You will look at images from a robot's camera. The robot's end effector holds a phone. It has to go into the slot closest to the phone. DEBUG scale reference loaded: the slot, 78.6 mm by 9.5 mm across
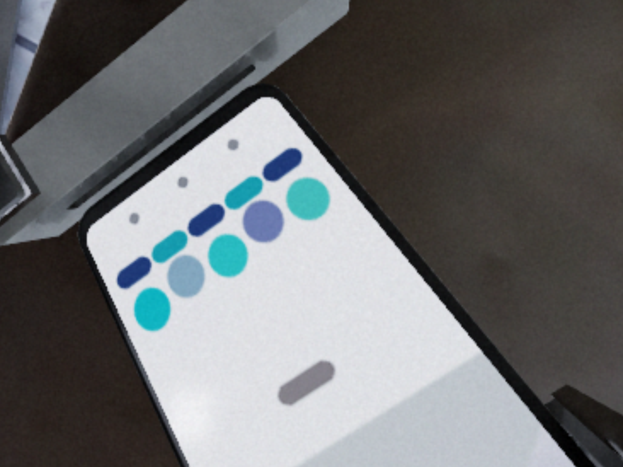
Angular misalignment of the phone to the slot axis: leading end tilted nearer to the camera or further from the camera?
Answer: further

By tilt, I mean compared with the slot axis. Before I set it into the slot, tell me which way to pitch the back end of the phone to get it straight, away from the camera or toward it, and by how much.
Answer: Away from the camera by 13.1°

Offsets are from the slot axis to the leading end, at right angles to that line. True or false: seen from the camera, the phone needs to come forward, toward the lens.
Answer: False

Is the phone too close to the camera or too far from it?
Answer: Too close

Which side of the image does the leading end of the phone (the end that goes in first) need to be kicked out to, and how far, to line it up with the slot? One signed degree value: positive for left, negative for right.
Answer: 3.0°

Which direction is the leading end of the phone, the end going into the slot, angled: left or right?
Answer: right
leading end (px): (168, 151)
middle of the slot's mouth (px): (159, 139)
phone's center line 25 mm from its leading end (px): (211, 220)
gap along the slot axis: 7 mm
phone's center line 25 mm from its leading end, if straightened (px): (217, 221)
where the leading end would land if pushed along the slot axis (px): (155, 133)
